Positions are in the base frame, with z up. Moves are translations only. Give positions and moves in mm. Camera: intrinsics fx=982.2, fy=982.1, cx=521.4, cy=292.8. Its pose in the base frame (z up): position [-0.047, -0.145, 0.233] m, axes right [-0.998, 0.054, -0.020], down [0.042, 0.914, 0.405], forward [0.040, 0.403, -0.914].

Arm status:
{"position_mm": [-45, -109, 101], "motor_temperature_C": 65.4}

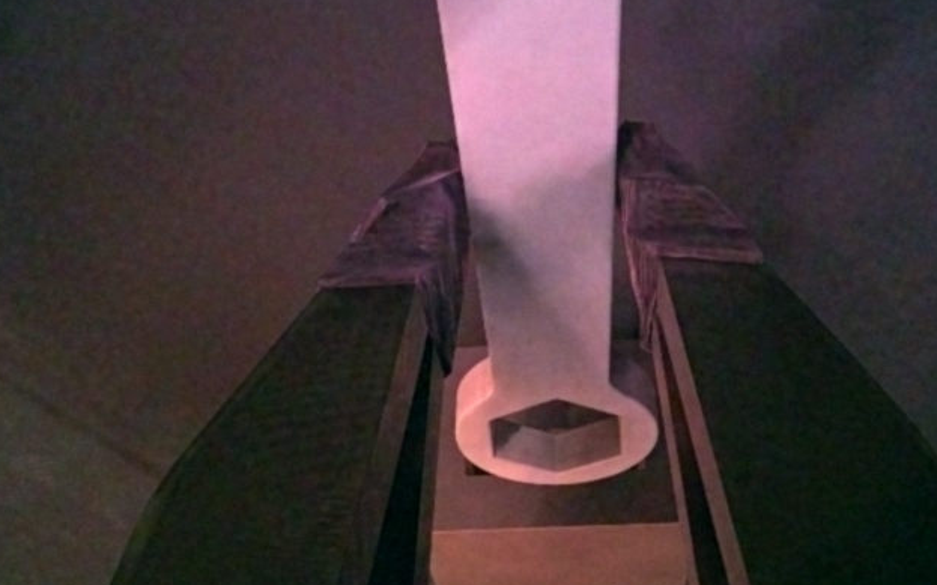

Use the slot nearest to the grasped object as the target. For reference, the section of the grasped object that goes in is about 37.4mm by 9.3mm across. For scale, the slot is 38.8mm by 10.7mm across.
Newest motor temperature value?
65.4 C

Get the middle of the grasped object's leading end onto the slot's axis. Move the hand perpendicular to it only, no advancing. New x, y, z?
[-44, -114, 92]
